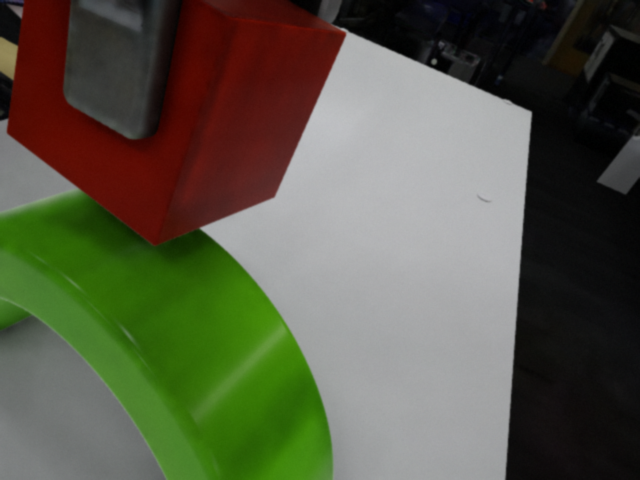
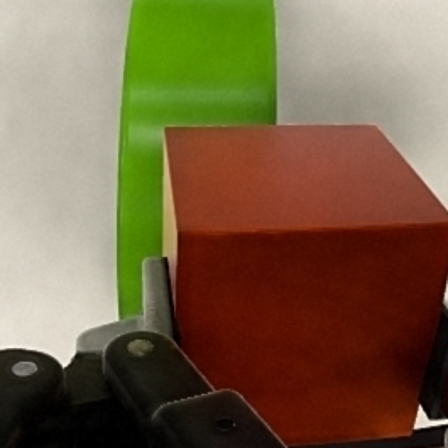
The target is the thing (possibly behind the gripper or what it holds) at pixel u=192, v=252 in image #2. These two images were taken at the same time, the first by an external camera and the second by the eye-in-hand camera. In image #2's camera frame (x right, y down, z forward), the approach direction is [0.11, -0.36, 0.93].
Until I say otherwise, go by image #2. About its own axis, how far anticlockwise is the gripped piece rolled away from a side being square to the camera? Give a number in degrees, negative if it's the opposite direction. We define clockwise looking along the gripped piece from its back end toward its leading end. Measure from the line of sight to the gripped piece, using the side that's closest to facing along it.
-21

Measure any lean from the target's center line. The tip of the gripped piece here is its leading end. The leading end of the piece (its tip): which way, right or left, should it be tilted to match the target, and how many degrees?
Right, 7°

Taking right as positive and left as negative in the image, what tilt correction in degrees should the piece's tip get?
7°

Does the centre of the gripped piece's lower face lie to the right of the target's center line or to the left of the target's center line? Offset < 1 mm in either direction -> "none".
Right

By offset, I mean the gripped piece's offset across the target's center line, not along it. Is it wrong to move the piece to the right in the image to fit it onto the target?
Yes

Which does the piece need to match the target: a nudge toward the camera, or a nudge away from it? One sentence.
It needs a nudge away from the camera.

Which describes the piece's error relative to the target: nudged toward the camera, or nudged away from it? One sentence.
It's nudged toward the camera.

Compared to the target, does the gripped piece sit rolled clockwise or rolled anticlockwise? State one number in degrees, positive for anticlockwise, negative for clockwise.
1

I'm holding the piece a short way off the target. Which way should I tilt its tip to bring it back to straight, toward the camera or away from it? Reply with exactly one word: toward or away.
away
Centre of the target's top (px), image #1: (134,246)
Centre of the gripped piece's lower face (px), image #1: (154,169)
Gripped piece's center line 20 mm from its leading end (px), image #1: (173,102)
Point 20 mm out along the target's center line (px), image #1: (144,178)
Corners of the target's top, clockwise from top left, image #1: (25,251), (160,197), (225,242), (101,312)
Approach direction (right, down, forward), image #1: [-0.30, 0.78, 0.55]
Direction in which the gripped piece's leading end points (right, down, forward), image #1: [-0.39, 0.79, 0.47]
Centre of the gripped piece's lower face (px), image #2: (266,222)
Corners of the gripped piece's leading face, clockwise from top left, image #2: (162,125), (376,123), (354,304), (162,311)
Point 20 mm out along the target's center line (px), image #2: (189,289)
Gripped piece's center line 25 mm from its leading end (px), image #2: (285,274)
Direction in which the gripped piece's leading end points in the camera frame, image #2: [-0.01, -0.40, 0.91]
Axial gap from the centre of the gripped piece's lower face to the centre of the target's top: 0.9 cm
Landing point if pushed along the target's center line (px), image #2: (264,207)
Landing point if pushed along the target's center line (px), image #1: (150,197)

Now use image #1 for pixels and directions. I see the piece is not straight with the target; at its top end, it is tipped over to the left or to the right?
It is tipped to the right.

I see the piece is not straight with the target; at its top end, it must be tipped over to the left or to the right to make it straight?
It must be tipped to the left.

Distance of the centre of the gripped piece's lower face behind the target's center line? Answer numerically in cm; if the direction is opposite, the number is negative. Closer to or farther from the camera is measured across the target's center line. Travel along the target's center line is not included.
2.3

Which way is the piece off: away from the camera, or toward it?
away
